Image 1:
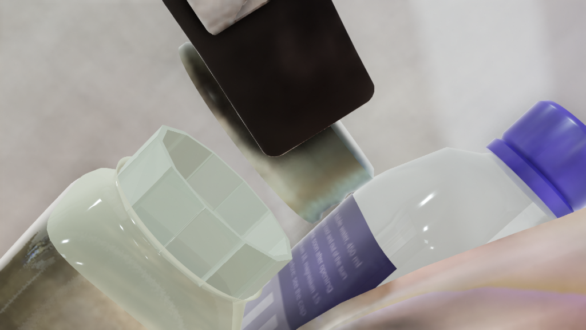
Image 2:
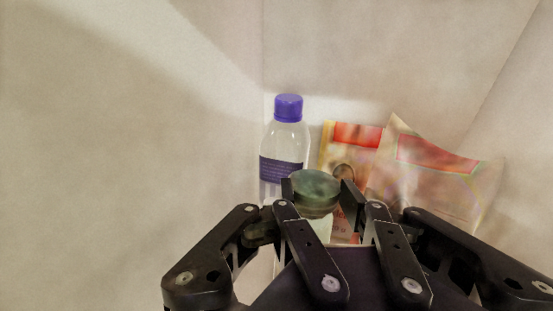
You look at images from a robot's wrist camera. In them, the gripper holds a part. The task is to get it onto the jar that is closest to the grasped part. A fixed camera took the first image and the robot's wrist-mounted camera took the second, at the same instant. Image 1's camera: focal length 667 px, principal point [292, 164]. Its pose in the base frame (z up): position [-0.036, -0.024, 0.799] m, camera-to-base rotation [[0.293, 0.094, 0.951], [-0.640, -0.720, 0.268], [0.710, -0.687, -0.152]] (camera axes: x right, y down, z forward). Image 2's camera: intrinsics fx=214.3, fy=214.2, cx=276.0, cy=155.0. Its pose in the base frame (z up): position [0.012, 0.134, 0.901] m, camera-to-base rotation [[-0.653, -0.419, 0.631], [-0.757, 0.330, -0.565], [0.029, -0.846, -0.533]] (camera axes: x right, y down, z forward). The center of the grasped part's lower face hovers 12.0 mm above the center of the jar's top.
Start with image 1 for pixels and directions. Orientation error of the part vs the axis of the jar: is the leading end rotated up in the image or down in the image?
Up

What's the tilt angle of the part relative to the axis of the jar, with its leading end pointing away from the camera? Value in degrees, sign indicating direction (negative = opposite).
-1

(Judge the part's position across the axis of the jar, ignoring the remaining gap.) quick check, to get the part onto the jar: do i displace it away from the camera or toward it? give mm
away from the camera, 2 mm

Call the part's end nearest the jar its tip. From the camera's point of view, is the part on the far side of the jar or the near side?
The near side
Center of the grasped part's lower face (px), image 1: [249, 135]
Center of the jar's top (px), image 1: [227, 191]
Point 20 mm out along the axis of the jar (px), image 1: [294, 125]
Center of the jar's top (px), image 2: [310, 203]
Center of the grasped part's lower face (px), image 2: [310, 197]
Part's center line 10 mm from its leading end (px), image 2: [312, 187]
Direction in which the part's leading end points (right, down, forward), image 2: [-0.07, 0.90, 0.42]
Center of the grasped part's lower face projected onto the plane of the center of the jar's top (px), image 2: [309, 208]
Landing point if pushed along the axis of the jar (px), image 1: [208, 175]

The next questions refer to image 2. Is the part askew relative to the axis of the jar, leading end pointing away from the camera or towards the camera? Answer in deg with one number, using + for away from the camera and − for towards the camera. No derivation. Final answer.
-8

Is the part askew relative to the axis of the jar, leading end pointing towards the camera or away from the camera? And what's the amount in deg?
8 degrees towards
